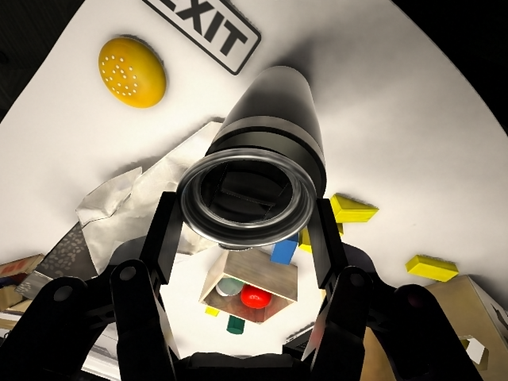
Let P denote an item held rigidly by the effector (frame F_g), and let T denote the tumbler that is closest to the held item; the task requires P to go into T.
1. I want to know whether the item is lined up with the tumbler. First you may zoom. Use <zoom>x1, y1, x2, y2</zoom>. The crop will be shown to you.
<zoom>90, 50, 350, 310</zoom>
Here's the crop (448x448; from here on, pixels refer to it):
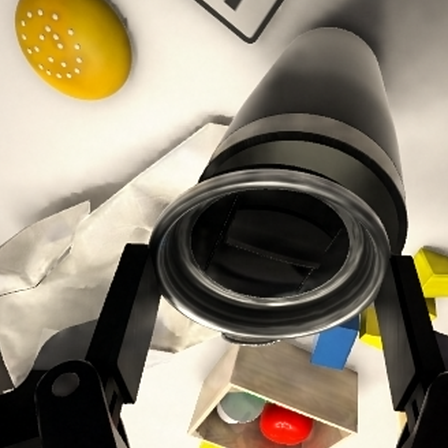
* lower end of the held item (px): [270, 246]
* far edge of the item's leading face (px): [257, 306]
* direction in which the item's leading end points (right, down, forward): [0.00, -0.71, 0.71]
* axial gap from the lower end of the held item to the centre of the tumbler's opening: 0.9 cm
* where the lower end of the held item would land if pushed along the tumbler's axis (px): [275, 228]
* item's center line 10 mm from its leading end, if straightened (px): [264, 268]
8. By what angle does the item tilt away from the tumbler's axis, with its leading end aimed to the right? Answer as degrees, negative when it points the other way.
-9.5
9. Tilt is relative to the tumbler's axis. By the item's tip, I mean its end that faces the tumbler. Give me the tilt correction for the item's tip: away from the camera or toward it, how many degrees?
Away from the camera, 2.8°
